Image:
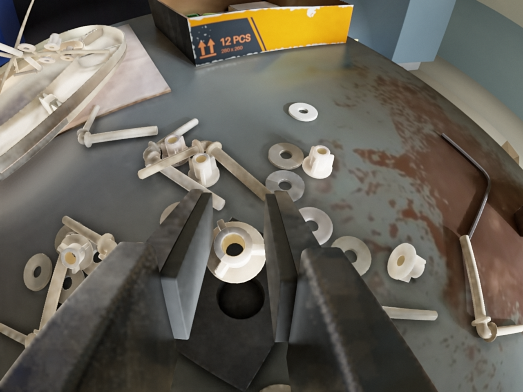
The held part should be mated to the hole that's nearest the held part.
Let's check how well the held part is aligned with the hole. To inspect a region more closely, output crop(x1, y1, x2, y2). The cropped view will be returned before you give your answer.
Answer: crop(160, 170, 330, 340)
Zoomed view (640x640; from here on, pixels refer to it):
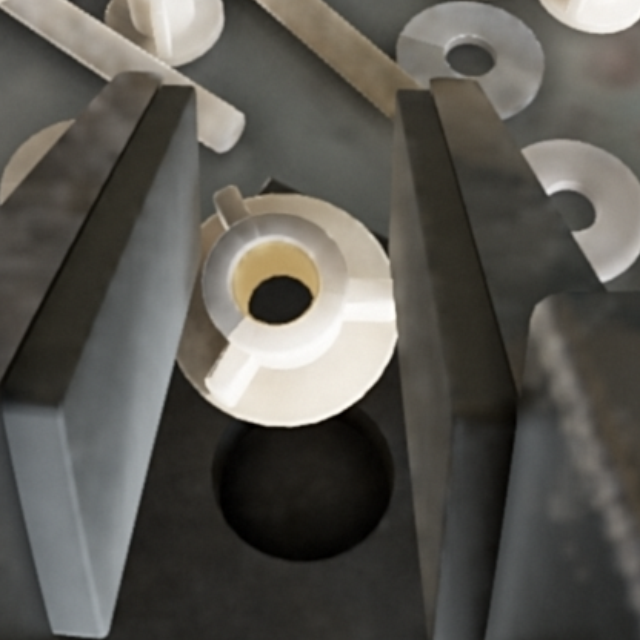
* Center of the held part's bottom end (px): (282, 310)
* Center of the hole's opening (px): (302, 473)
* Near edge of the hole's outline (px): (312, 561)
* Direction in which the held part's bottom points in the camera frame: [-0.07, 0.34, 0.94]
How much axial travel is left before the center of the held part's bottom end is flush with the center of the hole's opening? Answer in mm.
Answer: Hard to tell from nearly end-on: roughly 27 to 42 mm. A side view would settle it.
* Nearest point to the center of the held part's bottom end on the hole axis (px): (293, 377)
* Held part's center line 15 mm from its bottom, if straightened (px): (276, 242)
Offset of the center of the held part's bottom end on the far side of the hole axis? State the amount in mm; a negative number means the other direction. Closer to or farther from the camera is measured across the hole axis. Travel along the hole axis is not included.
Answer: 7
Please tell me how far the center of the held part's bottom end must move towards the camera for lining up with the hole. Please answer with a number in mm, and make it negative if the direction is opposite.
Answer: 7
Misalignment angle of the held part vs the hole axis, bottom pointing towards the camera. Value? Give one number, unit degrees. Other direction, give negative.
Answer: -17
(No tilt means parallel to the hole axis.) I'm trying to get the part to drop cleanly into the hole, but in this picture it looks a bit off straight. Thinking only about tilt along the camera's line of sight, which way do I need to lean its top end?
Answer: Away from the camera
